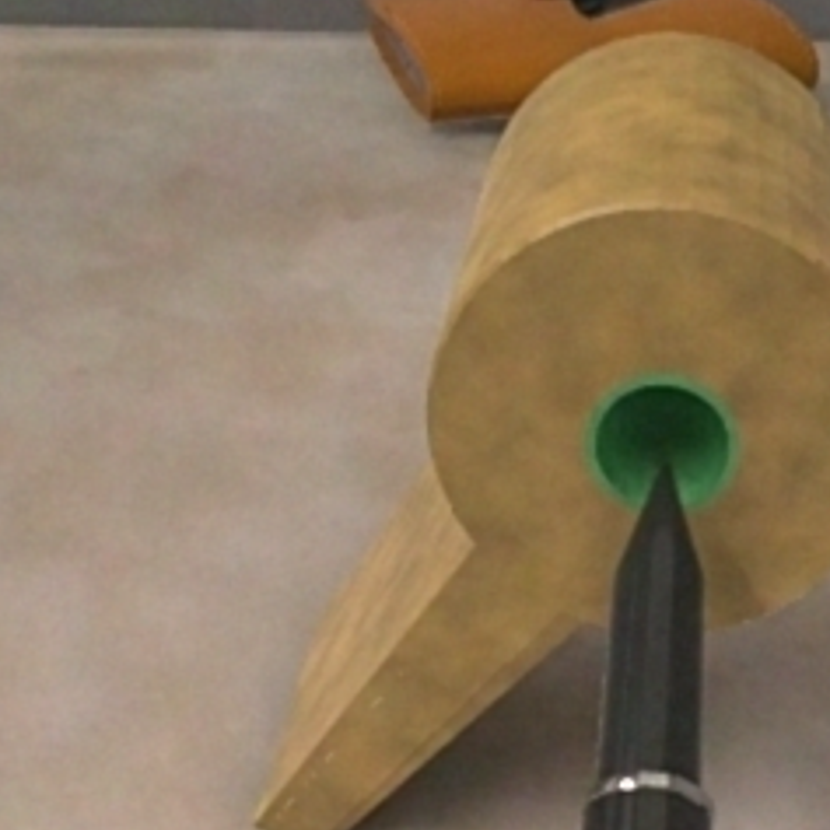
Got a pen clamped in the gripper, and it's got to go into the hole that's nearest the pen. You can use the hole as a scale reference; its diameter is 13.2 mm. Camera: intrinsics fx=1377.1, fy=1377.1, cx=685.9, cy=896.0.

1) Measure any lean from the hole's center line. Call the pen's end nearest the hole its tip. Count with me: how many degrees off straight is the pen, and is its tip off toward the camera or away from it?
12 degrees, toward the camera.

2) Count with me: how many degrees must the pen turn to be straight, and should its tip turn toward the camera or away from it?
12 degrees, away from the camera.

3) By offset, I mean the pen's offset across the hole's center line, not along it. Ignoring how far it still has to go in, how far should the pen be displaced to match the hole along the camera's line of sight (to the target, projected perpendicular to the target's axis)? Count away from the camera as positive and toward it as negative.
+2 mm

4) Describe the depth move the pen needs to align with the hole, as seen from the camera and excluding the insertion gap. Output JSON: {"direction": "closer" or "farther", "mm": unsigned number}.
{"direction": "farther", "mm": 2}

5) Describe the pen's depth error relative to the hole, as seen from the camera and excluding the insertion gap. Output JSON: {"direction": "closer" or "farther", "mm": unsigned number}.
{"direction": "closer", "mm": 2}
